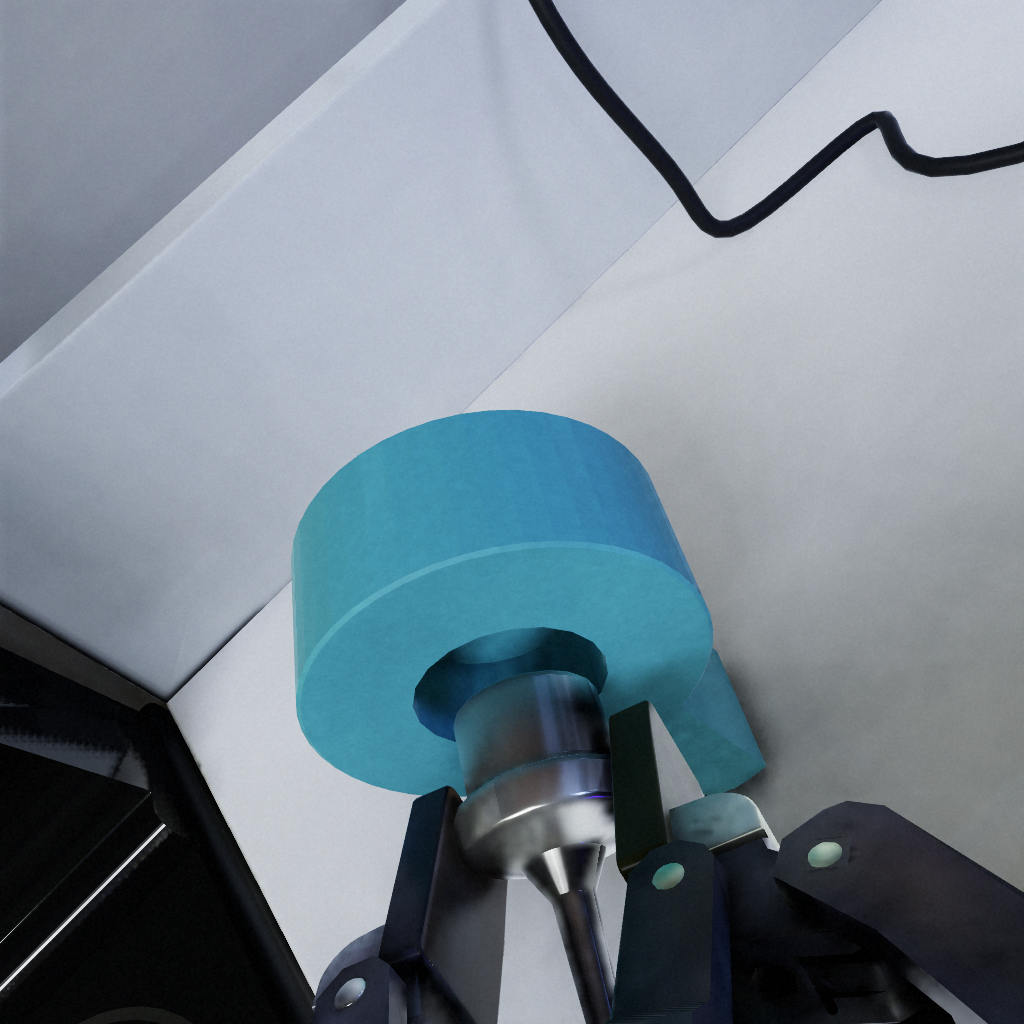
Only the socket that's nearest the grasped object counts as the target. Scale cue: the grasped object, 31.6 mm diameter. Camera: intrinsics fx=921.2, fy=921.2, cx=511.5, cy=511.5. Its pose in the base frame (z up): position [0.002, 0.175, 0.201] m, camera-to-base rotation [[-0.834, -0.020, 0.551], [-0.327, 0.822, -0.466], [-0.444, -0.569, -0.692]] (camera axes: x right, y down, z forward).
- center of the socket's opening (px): [511, 690]
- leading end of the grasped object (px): [524, 706]
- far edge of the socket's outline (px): [523, 740]
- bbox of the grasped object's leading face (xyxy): [452, 667, 595, 742]
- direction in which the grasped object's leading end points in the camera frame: [-0.22, -0.75, 0.62]
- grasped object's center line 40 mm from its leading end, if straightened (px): [580, 938]
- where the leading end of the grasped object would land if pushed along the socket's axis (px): [522, 695]

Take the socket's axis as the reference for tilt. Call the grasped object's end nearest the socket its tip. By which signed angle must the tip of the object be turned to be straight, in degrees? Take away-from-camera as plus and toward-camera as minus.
+6°

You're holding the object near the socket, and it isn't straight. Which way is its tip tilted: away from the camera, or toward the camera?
toward

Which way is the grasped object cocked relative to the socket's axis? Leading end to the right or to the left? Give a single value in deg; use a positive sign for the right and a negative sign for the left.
-1

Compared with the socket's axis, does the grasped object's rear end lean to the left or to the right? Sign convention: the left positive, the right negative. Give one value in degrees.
-1

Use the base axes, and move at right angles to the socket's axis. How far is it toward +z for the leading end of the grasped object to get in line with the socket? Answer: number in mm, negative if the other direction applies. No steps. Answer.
2.9

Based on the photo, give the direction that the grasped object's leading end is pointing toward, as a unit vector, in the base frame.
[0.54, -0.84, 0.10]

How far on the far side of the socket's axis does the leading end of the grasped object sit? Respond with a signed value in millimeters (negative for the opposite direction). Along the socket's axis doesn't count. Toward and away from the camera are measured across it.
2.5

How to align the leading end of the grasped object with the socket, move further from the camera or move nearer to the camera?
nearer

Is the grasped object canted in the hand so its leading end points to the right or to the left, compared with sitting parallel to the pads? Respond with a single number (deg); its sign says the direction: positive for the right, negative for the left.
1

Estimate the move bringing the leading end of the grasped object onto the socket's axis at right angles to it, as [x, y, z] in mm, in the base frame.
[0.6, 0.4, 2.9]
